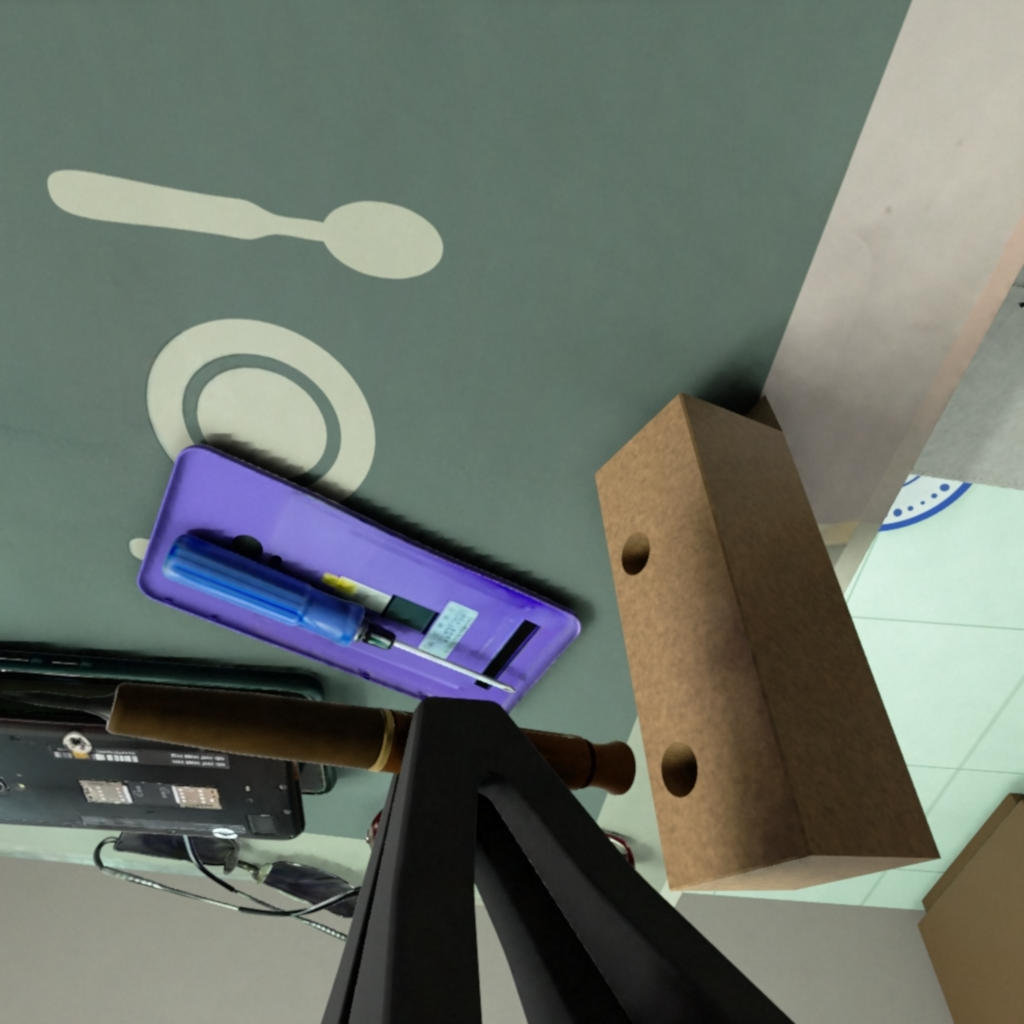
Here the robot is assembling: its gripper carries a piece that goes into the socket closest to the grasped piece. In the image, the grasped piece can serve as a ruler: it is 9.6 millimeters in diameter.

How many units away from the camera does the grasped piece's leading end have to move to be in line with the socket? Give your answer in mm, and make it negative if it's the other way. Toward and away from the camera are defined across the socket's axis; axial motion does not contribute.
9.4
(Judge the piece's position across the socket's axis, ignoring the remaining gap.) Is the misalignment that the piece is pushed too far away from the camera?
No
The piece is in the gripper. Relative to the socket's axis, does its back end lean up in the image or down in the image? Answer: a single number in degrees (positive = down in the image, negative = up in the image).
-1.4
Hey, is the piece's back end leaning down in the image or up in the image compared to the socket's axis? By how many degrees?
up, 1.4°
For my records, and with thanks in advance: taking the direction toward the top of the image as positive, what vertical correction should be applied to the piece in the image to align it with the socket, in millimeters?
+0.8 mm
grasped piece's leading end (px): [621, 768]
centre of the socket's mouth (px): [678, 769]
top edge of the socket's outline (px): [679, 741]
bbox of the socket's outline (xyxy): [661, 741, 697, 797]
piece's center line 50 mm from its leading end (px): [364, 737]
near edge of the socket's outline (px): [697, 770]
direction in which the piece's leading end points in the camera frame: [0.86, 0.25, 0.45]
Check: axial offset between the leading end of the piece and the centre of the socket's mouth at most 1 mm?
no
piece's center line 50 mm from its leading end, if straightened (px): [362, 745]
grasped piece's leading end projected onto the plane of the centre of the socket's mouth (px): [711, 776]
